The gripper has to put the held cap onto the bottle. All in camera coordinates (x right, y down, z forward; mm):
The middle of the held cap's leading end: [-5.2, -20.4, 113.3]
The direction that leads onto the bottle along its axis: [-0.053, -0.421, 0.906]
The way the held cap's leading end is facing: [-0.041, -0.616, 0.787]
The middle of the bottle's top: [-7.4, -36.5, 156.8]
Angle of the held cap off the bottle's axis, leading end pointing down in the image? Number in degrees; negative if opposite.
-13
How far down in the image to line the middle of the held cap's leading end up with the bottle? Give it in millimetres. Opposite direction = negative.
3.7
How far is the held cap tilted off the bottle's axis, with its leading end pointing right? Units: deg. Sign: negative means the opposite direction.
1
